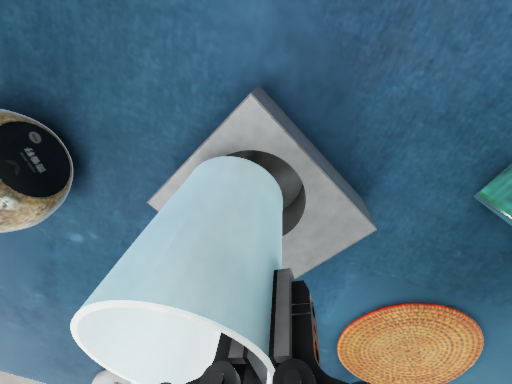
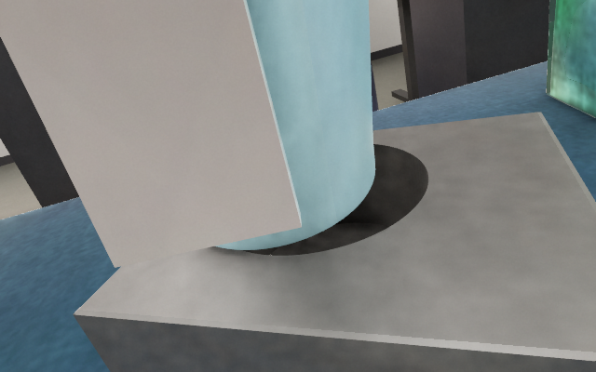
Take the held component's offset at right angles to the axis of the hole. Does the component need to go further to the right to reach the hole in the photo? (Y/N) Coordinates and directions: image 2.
Y

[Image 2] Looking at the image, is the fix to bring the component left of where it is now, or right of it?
The fix is to bring it right.

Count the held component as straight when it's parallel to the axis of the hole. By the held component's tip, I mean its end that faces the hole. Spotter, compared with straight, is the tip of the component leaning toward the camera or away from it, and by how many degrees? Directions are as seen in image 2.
Away from the camera, 9°

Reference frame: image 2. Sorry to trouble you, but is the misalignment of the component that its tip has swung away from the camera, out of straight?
Yes
